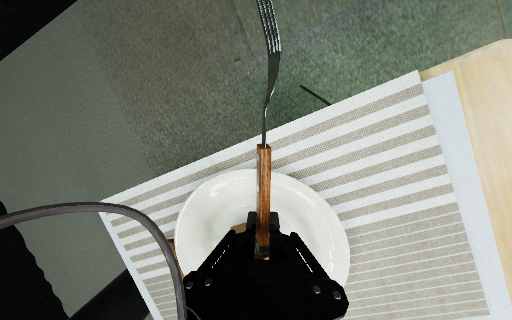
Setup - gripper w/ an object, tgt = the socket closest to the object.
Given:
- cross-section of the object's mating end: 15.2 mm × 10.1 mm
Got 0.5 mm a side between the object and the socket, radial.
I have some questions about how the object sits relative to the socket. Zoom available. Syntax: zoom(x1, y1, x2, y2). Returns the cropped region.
zoom(200, 190, 300, 290)
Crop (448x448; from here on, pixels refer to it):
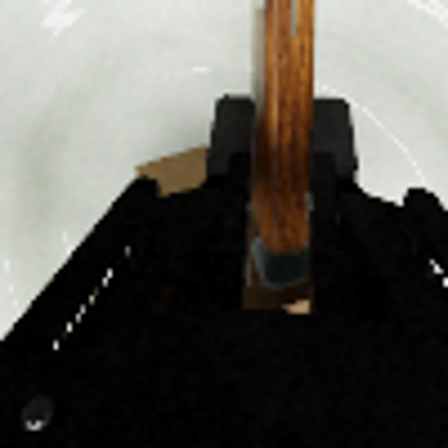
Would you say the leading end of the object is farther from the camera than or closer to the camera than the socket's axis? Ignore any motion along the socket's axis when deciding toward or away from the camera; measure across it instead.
Farther
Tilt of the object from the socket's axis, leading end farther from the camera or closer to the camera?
Farther
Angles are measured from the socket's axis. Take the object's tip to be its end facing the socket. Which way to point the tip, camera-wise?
Toward the camera.
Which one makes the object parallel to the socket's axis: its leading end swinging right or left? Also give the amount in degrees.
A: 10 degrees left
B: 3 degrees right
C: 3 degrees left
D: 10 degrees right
D
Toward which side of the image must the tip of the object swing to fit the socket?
Right
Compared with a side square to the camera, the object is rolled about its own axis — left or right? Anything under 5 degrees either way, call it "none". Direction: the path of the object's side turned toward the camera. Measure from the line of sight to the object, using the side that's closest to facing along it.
Right
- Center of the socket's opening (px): [284, 255]
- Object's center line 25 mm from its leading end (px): [281, 145]
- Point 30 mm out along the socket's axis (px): [255, 129]
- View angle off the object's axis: 39 degrees
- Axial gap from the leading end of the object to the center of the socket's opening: 4.1 mm
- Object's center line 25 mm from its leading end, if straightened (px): [256, 126]
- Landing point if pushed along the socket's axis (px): [283, 247]
